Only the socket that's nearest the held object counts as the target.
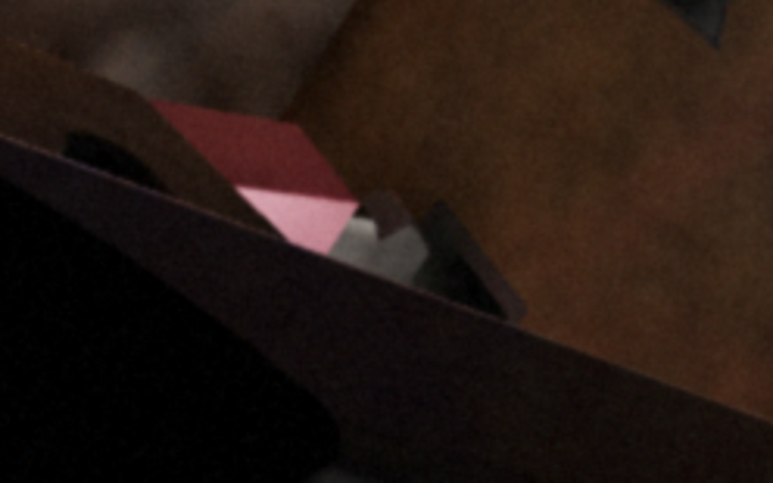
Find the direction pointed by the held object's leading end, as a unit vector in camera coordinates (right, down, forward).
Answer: [0.81, 0.19, 0.56]
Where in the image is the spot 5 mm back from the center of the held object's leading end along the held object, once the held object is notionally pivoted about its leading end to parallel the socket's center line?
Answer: [361, 257]
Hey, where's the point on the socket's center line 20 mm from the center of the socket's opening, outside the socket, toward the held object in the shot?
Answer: [248, 336]
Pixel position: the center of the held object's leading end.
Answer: [399, 262]
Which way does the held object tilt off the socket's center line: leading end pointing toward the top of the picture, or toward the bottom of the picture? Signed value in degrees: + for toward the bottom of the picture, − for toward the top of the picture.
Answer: -1
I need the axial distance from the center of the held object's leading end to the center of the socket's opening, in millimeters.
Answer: 2.2 mm
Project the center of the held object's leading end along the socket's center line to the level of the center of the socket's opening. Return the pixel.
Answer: [415, 264]
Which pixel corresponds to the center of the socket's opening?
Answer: [409, 348]
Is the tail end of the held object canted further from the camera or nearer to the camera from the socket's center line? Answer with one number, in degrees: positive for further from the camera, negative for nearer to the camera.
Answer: -1
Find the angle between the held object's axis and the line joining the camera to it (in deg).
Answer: 43°
